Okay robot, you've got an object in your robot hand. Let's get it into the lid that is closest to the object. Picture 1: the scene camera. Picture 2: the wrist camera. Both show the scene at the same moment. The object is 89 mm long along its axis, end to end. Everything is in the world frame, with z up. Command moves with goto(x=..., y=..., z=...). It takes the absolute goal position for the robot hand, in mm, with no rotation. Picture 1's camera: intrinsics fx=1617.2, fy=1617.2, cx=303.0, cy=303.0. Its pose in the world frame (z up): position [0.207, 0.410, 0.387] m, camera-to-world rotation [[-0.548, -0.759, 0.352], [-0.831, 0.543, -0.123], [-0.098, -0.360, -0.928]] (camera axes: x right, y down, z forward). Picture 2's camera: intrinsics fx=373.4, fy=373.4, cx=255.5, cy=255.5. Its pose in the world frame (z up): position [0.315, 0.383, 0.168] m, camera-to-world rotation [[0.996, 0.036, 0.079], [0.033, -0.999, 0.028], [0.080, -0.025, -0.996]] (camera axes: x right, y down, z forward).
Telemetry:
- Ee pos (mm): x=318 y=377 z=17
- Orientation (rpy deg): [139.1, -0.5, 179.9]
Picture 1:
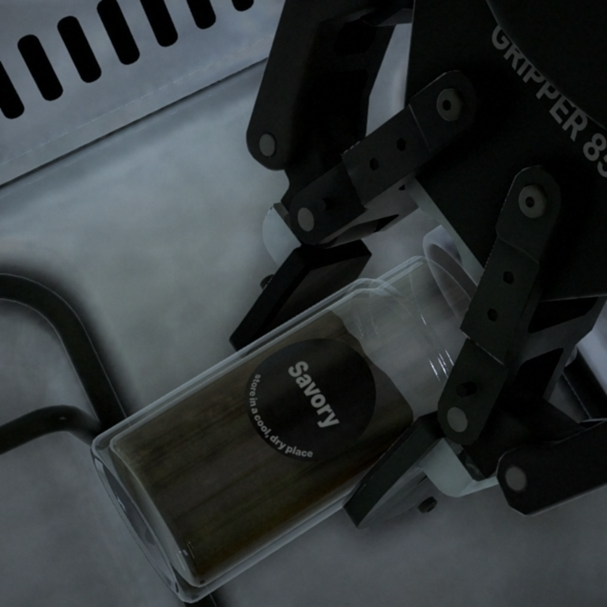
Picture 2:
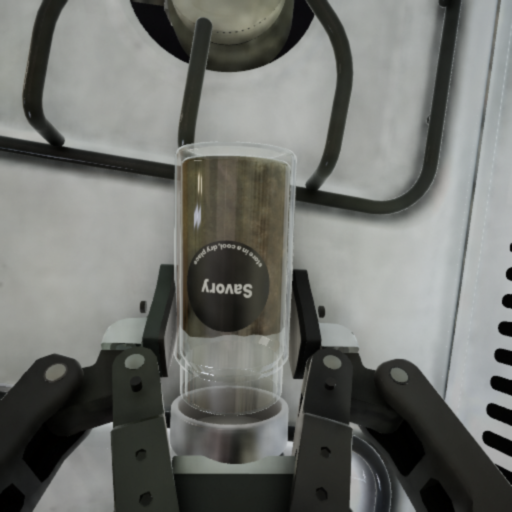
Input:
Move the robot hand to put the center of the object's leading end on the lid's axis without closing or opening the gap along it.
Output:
goto(x=318, y=377, z=17)
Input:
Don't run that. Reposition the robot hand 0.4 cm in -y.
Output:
goto(x=318, y=373, z=17)
